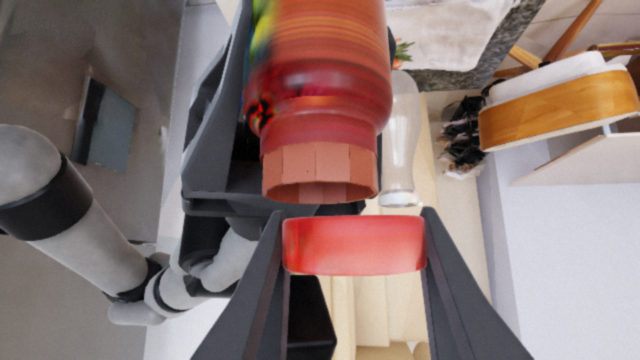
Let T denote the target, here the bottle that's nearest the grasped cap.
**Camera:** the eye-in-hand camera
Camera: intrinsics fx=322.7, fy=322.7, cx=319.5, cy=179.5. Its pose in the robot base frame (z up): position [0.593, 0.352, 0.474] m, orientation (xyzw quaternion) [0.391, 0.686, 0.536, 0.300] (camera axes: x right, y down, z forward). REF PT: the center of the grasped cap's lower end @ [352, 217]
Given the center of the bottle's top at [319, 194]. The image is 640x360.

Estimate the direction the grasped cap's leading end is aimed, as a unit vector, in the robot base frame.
[-0.08, -0.06, -1.00]

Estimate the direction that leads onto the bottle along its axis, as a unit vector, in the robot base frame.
[0.00, 0.00, -1.00]

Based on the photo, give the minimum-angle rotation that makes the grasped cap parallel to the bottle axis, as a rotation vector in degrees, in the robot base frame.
[3, -5, 0]

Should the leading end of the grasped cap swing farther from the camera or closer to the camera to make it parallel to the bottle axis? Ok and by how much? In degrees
6 deg farther
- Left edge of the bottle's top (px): [262, 195]
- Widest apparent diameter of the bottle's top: 116 px
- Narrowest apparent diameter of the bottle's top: 24 px
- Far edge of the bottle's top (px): [322, 204]
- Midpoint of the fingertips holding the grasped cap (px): [351, 215]
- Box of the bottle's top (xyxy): [261, 181, 377, 204]
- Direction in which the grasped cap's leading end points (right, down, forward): [-0.02, -0.99, 0.15]
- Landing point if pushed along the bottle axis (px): [351, 192]
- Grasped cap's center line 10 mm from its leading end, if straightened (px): [352, 247]
